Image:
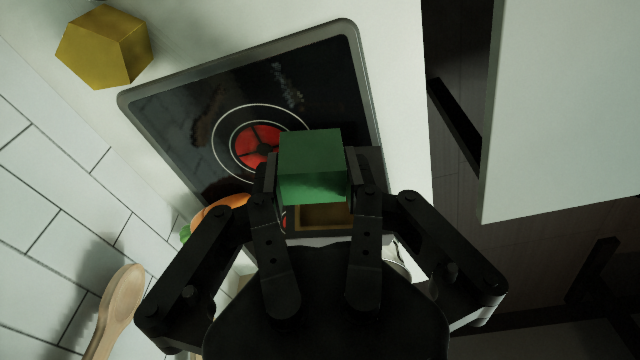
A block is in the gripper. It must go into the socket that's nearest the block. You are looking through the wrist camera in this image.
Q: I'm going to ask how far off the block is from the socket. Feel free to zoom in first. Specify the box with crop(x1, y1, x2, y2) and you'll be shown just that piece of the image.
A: crop(220, 120, 380, 280)
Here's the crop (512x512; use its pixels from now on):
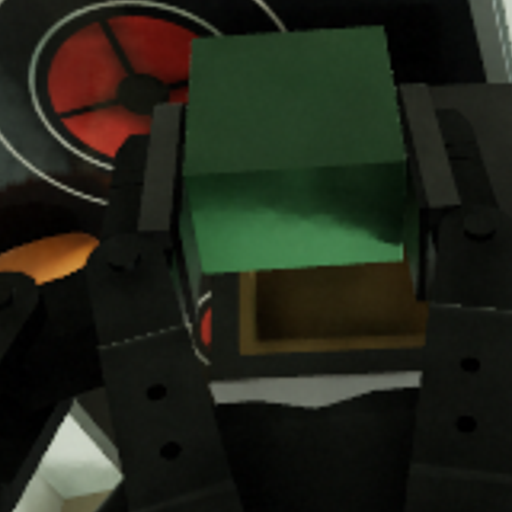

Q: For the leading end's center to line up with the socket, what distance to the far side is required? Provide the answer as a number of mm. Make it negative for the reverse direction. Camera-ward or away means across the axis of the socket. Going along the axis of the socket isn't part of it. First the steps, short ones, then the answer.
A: Leading end at [298, 194], socket at [340, 251]
Gap along the axis ≈ 27.5 mm
Pushed straight in, it lands at [302, 252]
Its miss has a component of 0.7 px to the near side
Scale that way ≈ 4.04 px/mm
Offset = 0.7 / 4.04 = 0.2 mm
Final answer: 0.2

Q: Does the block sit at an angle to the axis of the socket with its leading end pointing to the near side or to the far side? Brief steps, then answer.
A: Leading end at [298, 194]
20 mm back along its center line: [292, 119]
If it were straight, that would be at [295, 142]
The difference has a component of 24.8 px to the far side
At about 4.63 px/mm, that's 24.8 / 4.63 = 5.4 mm
Its tail end leans asin(5.4 / 20) = 16° that way, so its leading end points to the near side
Final answer: near side

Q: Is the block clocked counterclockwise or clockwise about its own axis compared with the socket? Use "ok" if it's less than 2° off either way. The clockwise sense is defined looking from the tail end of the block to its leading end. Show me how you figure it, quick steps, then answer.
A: Across its leading end, its midline runs from [205, 200] to [392, 188]
Matched to the socket, that would run from [205, 199] to [392, 189]
So it's rolled about 1° counterclockwise
Final answer: ok
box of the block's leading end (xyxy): [202, 124, 403, 274]
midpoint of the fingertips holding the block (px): [295, 150]
